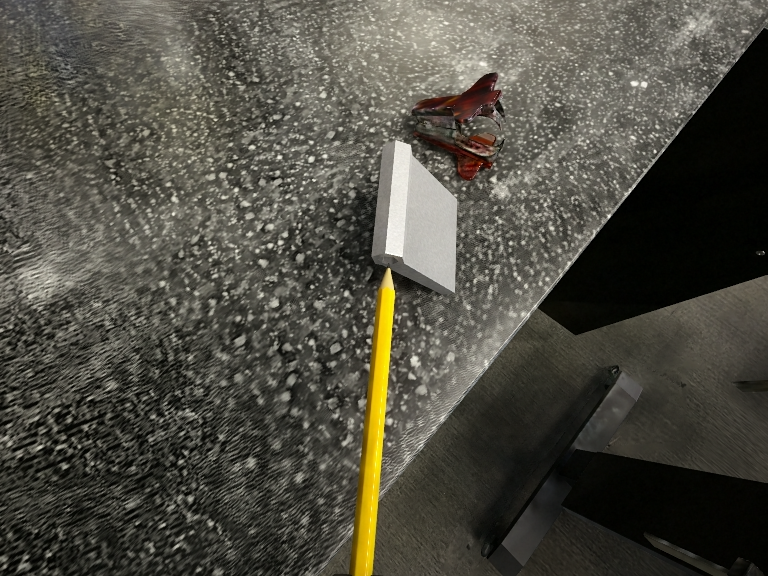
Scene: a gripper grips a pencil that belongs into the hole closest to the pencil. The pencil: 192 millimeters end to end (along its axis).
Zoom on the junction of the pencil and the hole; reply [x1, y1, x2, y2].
[310, 240, 410, 340]
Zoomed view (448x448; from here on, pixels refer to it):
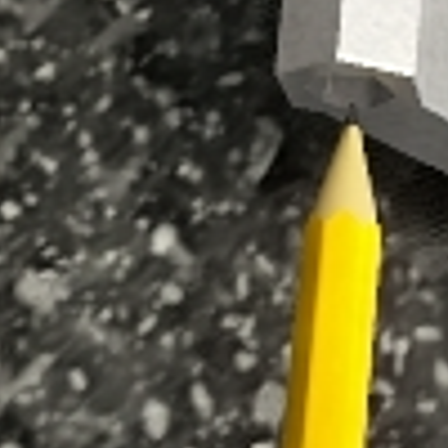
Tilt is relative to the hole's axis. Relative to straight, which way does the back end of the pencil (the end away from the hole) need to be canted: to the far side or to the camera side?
Far side
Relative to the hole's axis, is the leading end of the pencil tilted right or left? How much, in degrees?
0°
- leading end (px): [354, 102]
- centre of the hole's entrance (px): [350, 91]
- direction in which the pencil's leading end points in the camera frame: [0.09, -0.92, 0.39]
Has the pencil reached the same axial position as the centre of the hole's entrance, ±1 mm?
yes
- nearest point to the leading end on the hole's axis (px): [350, 95]
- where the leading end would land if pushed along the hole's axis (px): [354, 98]
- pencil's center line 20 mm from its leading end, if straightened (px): [337, 295]
